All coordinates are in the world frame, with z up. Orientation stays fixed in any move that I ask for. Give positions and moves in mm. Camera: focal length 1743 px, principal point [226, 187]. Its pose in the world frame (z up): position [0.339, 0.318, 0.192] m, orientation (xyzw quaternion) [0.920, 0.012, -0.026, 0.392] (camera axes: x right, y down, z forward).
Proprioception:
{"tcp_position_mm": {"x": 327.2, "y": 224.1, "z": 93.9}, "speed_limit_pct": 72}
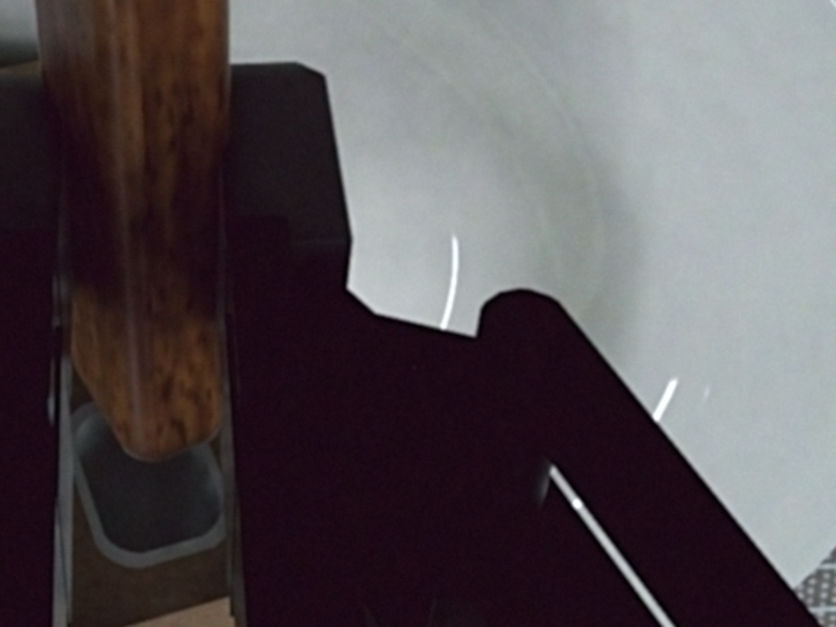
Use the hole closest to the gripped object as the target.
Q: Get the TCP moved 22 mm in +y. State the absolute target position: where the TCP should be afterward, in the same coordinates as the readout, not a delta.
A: {"x": 327.2, "y": 246.1, "z": 93.9}
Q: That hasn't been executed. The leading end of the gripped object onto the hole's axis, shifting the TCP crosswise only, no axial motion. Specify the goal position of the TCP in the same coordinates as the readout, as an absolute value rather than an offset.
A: {"x": 326.6, "y": 224.1, "z": 92.0}
